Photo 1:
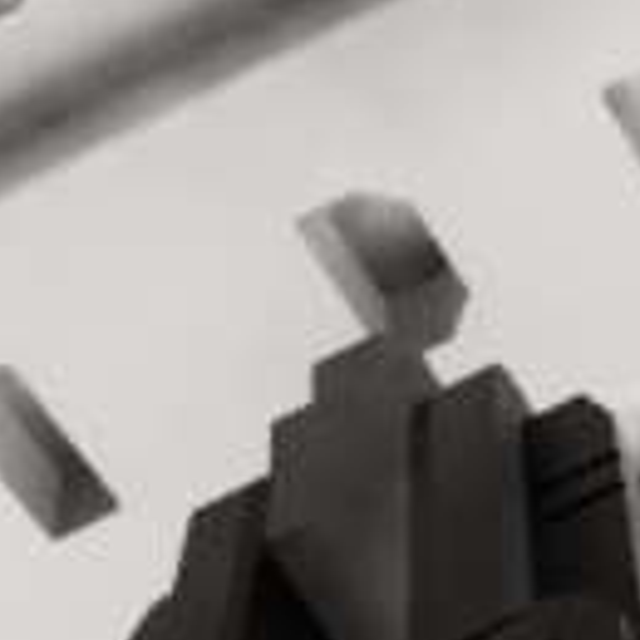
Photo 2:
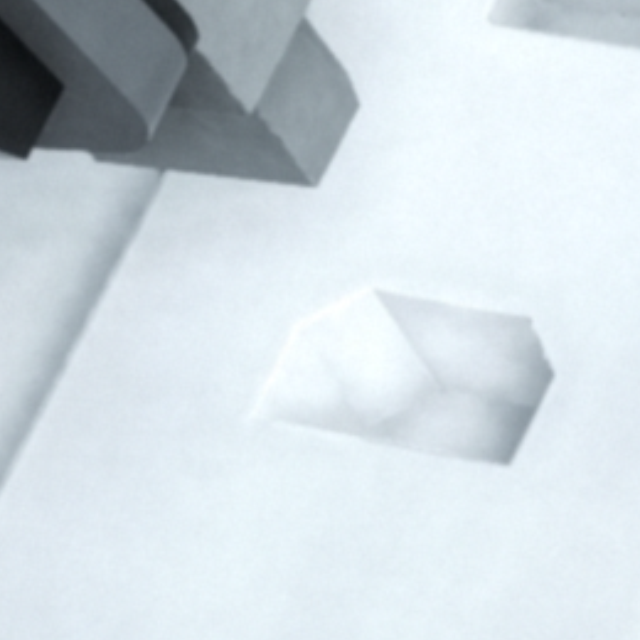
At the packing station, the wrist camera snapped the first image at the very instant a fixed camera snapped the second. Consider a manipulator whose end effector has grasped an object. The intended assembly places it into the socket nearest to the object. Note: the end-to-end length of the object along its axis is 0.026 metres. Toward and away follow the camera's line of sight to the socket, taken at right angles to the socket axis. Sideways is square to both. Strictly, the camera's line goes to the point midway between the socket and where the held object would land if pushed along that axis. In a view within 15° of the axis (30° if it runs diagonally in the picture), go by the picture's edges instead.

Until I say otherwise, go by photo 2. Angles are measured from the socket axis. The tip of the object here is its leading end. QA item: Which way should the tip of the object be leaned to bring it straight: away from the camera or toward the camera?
The tip should be leaned 4° away from the camera.
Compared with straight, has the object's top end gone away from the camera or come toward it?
Away
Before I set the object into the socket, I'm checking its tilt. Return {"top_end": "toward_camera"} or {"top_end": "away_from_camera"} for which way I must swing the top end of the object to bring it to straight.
{"top_end": "toward_camera"}
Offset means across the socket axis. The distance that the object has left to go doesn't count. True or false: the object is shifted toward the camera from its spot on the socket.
False
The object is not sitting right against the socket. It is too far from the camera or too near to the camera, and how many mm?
Too far from the camera, by 1.7 mm.
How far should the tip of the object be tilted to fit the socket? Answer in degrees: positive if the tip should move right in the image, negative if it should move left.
-3°
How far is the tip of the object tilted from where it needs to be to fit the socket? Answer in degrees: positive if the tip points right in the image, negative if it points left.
+3°
